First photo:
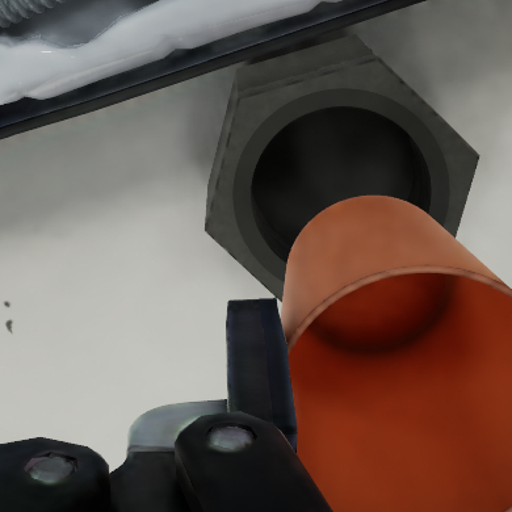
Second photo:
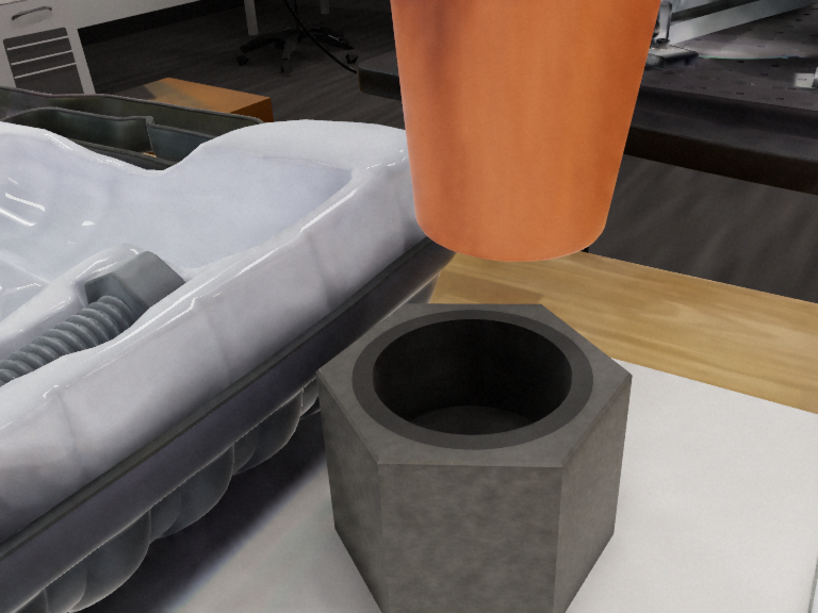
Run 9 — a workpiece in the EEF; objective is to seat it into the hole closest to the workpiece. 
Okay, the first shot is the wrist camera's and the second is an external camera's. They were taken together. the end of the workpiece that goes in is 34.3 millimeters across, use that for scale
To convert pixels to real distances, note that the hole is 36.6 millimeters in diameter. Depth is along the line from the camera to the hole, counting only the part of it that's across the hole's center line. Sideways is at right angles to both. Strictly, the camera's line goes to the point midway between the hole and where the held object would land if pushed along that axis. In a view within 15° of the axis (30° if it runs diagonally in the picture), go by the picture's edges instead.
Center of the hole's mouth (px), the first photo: (340, 194)
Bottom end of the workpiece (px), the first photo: (369, 273)
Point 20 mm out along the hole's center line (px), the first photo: (350, 221)
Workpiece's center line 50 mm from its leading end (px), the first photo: (421, 403)
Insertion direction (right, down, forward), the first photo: [0.07, -0.18, 0.98]
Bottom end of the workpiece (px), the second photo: (508, 221)
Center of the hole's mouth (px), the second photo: (471, 370)
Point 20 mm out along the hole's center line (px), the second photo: (470, 274)
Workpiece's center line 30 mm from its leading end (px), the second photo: (521, 26)
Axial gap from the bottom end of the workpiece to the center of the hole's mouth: 31.2 mm
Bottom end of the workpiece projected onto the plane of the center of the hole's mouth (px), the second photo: (505, 381)
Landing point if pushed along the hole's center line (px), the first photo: (351, 225)
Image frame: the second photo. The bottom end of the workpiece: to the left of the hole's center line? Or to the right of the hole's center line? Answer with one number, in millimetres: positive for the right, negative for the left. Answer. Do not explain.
6.2
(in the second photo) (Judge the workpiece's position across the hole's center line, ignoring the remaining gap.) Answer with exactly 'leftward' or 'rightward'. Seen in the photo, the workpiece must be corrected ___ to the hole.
leftward
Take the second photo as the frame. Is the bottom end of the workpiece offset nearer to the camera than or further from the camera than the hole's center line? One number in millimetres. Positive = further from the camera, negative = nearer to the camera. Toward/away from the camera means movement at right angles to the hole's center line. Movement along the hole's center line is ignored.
-3.1
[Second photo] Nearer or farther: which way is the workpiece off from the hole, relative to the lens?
Nearer
